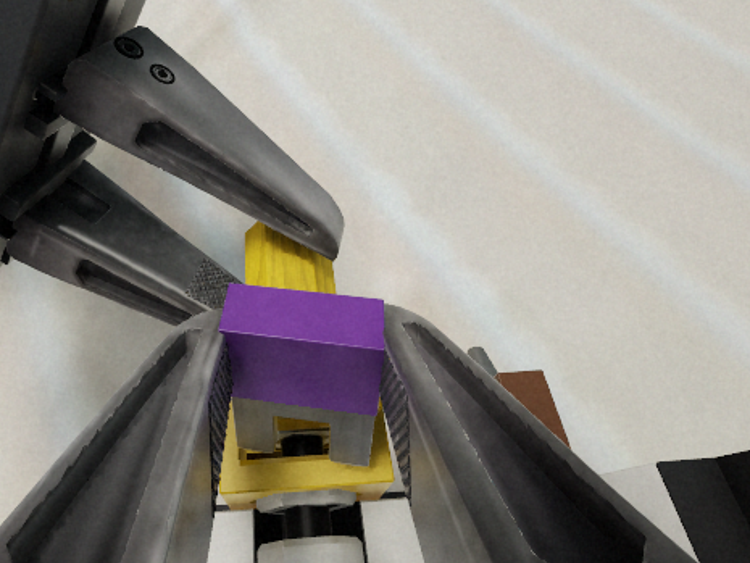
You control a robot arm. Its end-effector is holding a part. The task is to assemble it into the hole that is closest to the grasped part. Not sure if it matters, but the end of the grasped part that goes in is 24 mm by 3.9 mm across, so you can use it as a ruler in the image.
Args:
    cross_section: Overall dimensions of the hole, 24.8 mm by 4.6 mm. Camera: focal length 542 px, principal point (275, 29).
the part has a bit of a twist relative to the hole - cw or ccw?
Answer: cw
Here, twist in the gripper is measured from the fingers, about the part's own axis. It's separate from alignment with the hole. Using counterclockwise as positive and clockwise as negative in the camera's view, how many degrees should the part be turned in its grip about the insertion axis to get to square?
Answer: +8.1°
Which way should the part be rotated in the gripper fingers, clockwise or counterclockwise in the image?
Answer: Counterclockwise
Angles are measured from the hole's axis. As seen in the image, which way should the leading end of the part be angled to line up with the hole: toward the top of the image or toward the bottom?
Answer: top
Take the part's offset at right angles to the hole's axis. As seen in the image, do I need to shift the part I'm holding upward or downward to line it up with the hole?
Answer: upward
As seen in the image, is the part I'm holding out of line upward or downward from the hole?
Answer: downward
